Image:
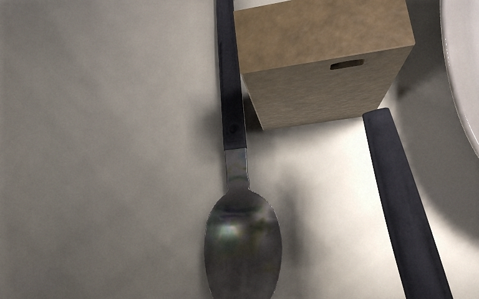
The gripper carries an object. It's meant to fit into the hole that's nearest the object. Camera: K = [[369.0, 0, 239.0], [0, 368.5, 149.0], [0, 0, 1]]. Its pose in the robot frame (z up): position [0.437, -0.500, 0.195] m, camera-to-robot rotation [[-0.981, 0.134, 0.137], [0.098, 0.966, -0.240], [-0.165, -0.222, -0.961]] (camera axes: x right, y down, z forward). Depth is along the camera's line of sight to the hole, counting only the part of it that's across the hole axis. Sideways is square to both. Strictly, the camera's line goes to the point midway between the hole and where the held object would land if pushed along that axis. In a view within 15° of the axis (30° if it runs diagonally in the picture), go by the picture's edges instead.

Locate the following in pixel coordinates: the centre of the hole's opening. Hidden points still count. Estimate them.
(347, 64)

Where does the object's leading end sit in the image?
(374, 110)

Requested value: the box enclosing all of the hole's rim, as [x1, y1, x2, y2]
[330, 59, 364, 69]

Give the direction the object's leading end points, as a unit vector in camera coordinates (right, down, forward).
[-0.09, -0.91, 0.41]

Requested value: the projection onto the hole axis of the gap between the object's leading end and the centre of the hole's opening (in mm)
18.2 mm

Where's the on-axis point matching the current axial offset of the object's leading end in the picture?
(355, 112)

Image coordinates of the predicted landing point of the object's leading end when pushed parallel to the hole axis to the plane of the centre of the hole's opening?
(365, 62)

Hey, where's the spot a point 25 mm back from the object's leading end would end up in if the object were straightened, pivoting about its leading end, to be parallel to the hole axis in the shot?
(388, 181)

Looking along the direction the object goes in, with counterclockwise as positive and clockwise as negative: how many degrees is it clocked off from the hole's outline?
12°

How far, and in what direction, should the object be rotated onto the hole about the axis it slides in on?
12 degrees clockwise

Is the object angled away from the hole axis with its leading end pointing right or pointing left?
Left

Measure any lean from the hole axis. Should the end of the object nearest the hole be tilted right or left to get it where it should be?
right

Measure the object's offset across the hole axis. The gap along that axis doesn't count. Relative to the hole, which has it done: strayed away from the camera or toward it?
away

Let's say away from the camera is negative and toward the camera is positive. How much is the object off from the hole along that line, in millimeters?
-2.4 mm

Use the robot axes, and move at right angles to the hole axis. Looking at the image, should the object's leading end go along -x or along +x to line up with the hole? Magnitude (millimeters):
+x, 6.5 mm

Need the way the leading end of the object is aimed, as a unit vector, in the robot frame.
[0.02, -0.98, -0.18]

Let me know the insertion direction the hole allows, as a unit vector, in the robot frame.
[0.00, -1.00, 0.00]

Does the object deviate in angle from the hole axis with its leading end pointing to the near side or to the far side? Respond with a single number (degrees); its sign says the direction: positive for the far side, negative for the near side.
10

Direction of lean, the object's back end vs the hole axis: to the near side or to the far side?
Near side
